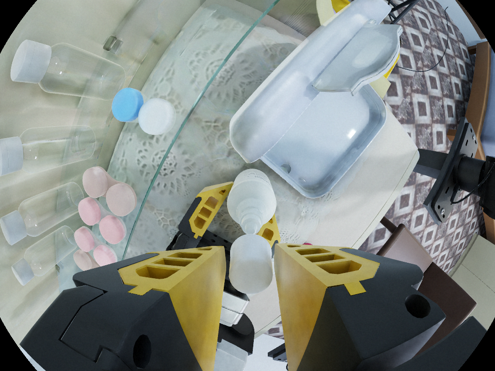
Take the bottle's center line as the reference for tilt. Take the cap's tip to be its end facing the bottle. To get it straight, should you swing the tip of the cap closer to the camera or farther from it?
closer
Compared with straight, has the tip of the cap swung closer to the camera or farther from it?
farther
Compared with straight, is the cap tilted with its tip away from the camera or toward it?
It's tilted with its tip away from the camera.
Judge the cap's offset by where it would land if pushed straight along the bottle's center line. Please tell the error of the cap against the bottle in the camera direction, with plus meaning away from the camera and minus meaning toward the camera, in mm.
+7.5 mm
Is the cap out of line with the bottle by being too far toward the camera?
No
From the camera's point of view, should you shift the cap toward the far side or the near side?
The near side
